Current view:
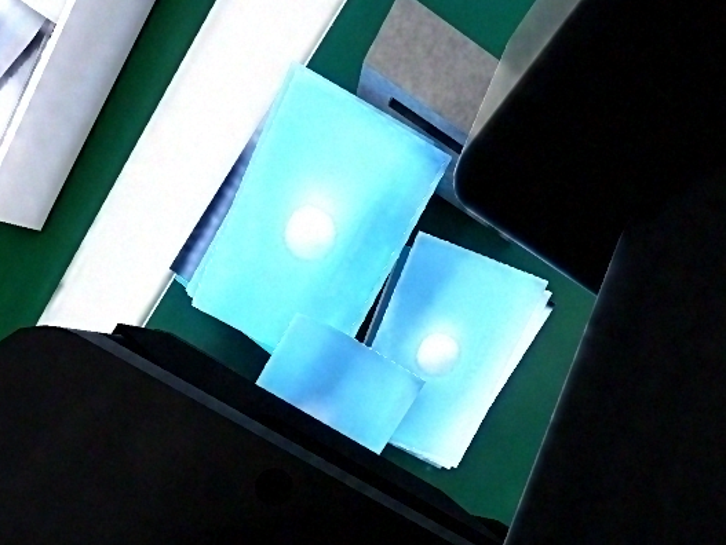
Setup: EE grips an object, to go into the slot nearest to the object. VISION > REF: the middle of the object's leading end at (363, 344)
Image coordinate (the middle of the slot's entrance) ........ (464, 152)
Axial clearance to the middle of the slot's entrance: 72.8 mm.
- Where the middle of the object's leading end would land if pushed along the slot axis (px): (478, 163)
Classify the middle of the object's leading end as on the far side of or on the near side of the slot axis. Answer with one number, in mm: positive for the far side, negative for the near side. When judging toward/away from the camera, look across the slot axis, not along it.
2
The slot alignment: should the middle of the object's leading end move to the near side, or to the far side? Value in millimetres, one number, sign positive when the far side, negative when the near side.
-2
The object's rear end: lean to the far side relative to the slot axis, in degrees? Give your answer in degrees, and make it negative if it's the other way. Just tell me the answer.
-4.6
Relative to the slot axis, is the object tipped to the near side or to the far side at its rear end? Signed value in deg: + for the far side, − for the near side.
-4.6
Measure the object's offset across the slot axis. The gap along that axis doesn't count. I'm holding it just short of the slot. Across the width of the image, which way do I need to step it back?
To the left.
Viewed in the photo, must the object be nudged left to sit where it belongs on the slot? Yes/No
Yes
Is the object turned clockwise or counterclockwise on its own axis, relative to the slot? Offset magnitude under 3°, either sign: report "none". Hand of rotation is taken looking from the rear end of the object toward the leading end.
none
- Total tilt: 4.7°
